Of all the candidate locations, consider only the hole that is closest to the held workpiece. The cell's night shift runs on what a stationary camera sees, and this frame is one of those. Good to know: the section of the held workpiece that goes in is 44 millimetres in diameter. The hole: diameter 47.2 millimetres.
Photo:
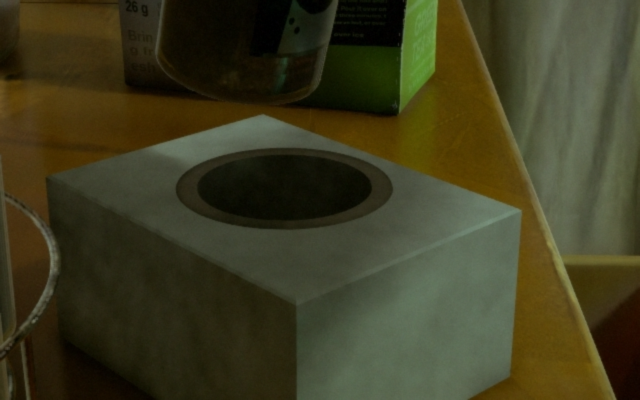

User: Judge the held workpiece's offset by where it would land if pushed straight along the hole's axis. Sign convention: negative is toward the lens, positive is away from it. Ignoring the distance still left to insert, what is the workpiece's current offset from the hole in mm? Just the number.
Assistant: 4

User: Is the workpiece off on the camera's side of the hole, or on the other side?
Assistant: the other side

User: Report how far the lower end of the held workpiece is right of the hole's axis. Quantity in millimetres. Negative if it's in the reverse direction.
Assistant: -12

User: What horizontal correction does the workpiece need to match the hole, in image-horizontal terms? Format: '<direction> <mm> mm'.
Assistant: right 12 mm

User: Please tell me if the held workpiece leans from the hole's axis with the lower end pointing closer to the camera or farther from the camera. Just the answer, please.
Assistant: farther

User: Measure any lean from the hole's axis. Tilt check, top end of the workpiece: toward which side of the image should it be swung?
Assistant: Left

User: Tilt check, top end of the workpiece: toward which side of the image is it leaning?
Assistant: Right

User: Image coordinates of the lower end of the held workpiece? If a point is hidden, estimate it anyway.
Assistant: (237, 69)

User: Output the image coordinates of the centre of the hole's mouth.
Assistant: (284, 185)

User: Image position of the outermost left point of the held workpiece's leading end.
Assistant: (155, 56)

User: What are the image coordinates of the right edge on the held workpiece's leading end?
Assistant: (318, 82)

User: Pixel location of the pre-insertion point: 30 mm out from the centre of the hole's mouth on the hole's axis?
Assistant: (283, 78)

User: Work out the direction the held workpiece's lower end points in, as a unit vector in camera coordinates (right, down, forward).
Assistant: [-0.19, 0.85, 0.49]

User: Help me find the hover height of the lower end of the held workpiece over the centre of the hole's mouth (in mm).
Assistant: 32

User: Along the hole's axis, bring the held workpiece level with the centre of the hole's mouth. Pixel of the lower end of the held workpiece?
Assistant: (239, 181)

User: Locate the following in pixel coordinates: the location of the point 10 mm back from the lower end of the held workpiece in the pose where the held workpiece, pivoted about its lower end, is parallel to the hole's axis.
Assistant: (236, 32)
